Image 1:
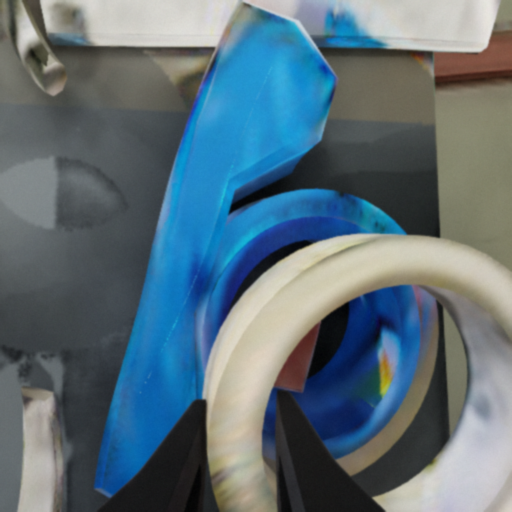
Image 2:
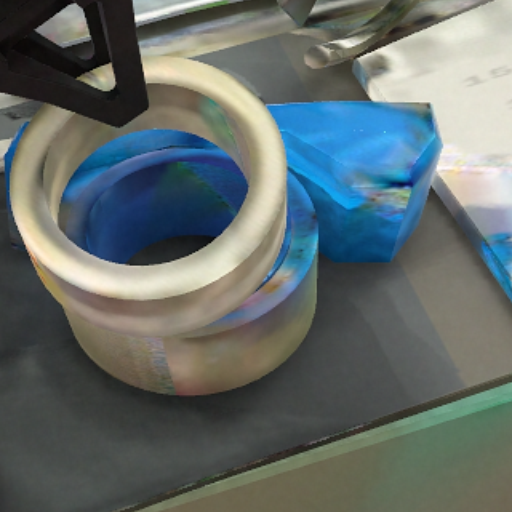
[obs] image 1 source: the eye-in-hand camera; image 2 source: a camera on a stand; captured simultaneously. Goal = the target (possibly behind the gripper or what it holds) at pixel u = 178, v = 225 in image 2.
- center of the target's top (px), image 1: [314, 339]
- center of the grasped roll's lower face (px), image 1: [363, 389]
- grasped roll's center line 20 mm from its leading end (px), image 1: [400, 418]
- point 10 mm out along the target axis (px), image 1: [322, 345]
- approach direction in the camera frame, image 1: [-0.15, 0.00, 0.99]
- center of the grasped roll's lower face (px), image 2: [154, 212]
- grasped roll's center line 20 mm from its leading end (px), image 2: [147, 182]
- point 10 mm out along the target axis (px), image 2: [177, 209]
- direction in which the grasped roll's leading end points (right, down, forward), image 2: [0.13, 0.43, 0.89]
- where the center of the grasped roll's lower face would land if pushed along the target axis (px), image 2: [157, 249]
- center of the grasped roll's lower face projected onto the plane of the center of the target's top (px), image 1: [337, 369]

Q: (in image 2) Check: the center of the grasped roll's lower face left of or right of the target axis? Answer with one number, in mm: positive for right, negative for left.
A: -9

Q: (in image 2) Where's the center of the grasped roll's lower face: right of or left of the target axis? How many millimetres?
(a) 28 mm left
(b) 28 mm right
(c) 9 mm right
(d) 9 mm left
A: d

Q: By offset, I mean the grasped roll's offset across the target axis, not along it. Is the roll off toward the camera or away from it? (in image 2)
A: toward

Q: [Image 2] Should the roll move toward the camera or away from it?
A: away

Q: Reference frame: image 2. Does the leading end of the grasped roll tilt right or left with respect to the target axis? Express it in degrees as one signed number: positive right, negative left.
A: 4

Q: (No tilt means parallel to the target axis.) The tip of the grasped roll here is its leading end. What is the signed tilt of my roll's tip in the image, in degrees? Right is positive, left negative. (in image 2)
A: 4°

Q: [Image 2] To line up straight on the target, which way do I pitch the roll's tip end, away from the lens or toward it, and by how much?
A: Toward the lens, 6°

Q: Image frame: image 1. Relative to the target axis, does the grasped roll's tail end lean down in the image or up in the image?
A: down
